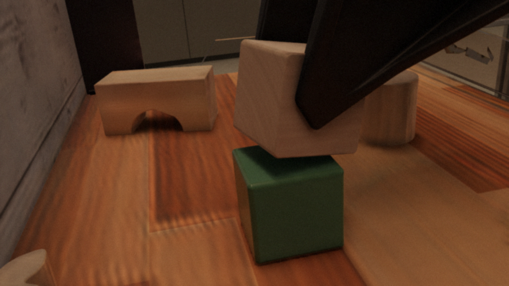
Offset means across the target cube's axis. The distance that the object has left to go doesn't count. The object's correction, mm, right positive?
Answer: -2.8 mm
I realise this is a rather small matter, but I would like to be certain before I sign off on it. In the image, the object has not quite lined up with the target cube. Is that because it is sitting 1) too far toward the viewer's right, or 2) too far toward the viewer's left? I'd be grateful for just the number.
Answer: 1
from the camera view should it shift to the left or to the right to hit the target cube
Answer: to the left
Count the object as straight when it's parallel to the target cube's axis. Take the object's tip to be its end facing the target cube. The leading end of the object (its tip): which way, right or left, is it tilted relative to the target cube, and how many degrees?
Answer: Left, 10.3°
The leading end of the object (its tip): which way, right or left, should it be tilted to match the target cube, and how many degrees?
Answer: Right, 10.3°
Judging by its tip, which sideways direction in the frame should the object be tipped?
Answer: Right
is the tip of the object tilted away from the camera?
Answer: no
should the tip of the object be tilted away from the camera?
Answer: yes
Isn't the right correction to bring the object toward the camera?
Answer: Yes
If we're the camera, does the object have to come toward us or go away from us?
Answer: toward us
